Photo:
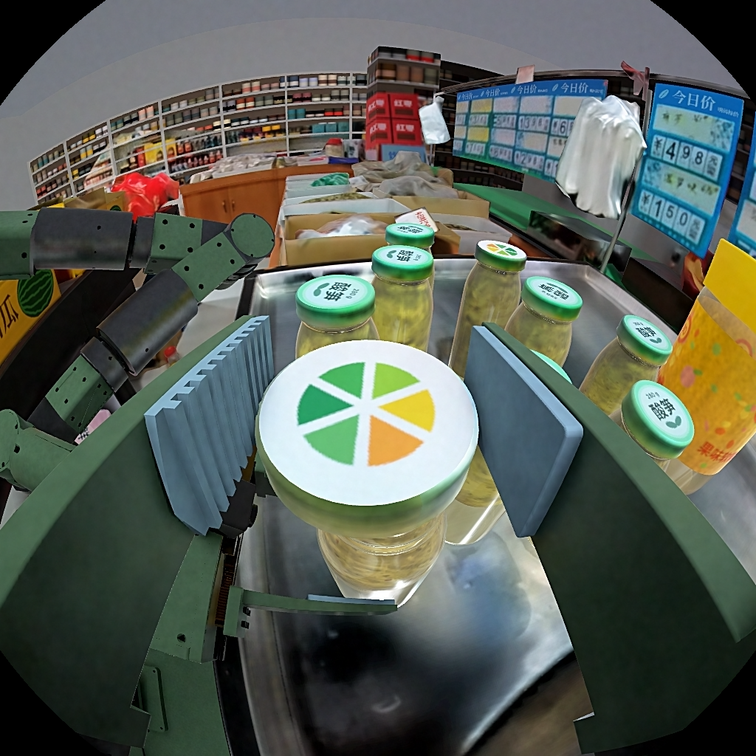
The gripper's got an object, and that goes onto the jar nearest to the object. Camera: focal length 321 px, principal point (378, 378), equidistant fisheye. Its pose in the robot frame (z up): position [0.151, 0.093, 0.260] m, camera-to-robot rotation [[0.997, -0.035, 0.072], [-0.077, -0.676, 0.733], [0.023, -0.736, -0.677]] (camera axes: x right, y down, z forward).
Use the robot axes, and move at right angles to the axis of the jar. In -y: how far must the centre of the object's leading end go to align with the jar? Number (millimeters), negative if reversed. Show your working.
Move right ≈ 5.9 mm, along [0.99, -0.11, 0.00]
Move away from the camera ≈ 8.1 mm, along [0.11, 0.99, 0.00]
y: 5.9 × -0.11 + 8.1 × 0.99 = 7.4 mm
Answer: -7.4
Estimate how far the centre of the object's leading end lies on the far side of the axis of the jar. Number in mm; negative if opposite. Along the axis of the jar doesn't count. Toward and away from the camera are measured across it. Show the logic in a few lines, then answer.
Leading end at (366, 439), jar at (385, 479)
Gap along the axis ≈ 34.1 mm
Pushed straight on, it lands at (367, 498)
Its miss has a component of 20.6 px towards the camera
Scale that way ≈ 2.54 px/mm
Offset = 20.6 / 2.54 = 8.1 mm
Answer: -8.1
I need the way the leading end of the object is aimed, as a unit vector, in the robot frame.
[0.01, 0.01, -1.00]
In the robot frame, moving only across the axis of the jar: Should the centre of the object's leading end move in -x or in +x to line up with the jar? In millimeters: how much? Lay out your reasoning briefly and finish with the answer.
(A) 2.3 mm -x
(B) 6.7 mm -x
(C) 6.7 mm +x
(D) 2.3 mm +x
Move right ≈ 5.9 mm, along [0.99, -0.11, 0.00]
Move away from the camera ≈ 8.1 mm, along [0.11, 0.99, 0.00]
x: 5.9 × 0.99 + 8.1 × 0.11 = 6.7 mm
Answer: C
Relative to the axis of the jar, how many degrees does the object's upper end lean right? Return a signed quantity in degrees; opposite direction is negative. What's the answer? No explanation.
-1
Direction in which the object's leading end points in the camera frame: [-0.01, 0.73, 0.68]
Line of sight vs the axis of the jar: 29°
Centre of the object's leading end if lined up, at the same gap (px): (390, 416)
